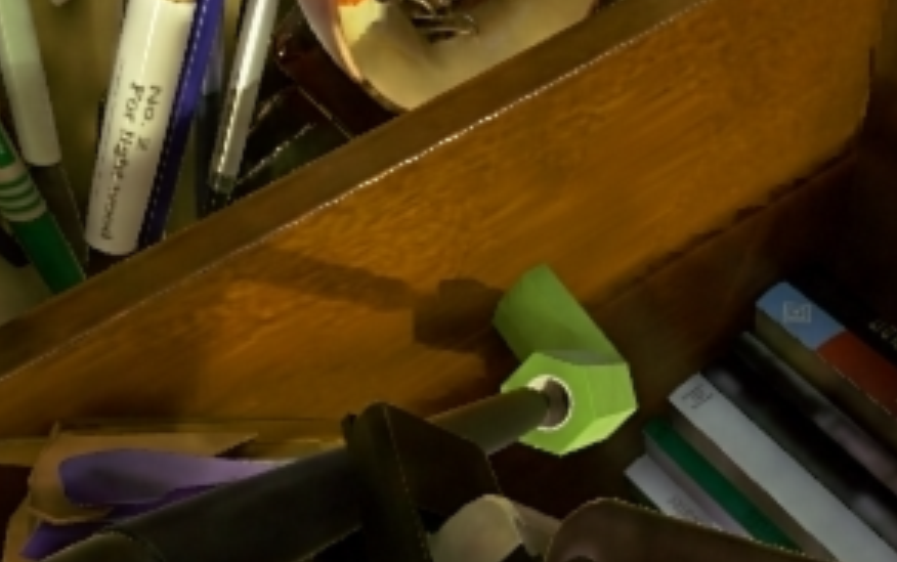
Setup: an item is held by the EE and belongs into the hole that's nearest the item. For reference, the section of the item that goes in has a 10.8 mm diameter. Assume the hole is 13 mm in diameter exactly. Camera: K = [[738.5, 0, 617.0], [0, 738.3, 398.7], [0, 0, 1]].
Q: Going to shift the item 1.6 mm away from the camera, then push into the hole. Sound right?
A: Not yet. Swing the item's back end 5 degrees up in the image and 3 degrees away from the camera, pivoting on its leading end. Then make that move, and push it straight in.
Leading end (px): (540, 402)
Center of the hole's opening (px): (546, 403)
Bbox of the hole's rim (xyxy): [523, 378, 570, 428]
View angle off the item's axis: 20 degrees
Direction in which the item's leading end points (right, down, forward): [0.21, -0.13, 0.97]
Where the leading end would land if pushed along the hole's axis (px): (552, 400)
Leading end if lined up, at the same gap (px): (534, 405)
